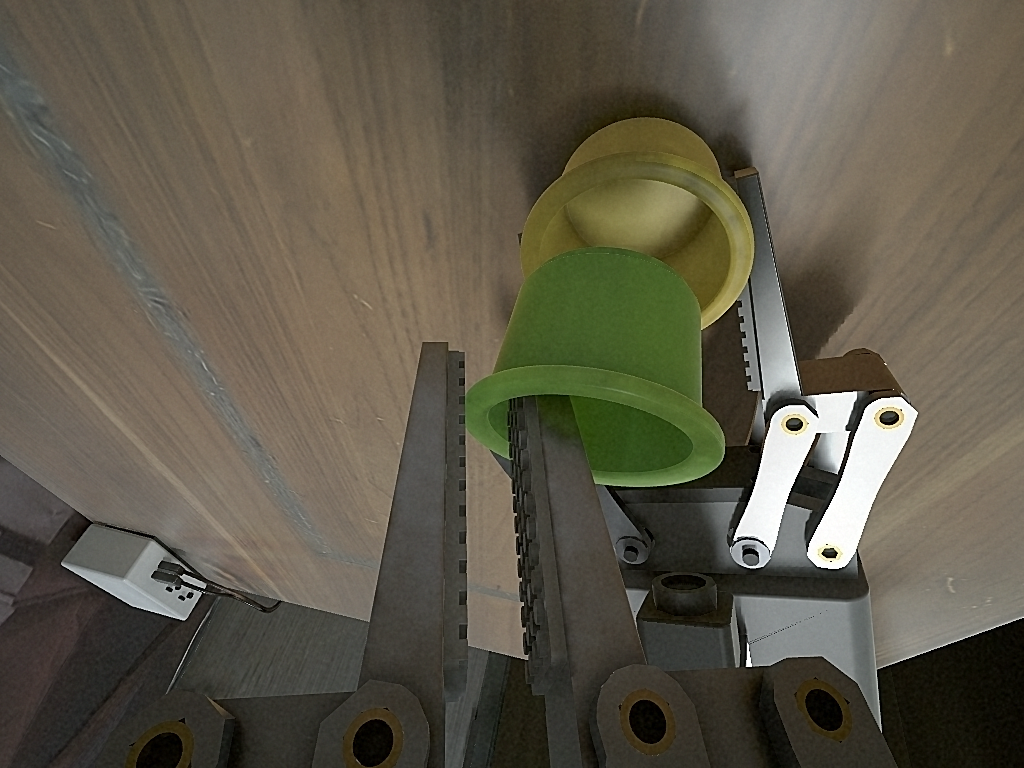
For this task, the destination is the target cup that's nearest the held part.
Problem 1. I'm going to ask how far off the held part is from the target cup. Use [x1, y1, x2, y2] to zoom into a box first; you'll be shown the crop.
[420, 70, 850, 500]
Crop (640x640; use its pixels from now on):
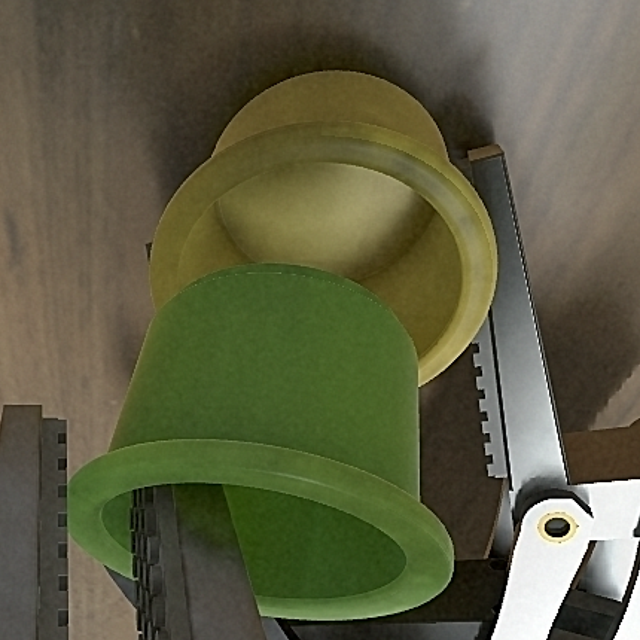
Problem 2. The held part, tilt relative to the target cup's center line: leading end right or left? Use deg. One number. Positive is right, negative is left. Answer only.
1
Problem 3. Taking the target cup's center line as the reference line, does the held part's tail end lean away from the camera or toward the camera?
away
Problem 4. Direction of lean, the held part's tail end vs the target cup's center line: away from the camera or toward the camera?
away
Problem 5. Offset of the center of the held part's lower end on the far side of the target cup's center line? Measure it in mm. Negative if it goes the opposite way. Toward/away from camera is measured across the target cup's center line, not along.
-1.5
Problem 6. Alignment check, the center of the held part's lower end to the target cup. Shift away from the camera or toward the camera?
away
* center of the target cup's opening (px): (313, 295)
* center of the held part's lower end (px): (279, 346)
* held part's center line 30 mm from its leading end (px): (250, 527)
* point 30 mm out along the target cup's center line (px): (299, 429)
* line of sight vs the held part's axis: 54 deg
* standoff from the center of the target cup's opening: 14.7 mm
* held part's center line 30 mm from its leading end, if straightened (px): (258, 502)
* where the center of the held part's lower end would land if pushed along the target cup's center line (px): (287, 286)
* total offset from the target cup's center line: 4.5 mm
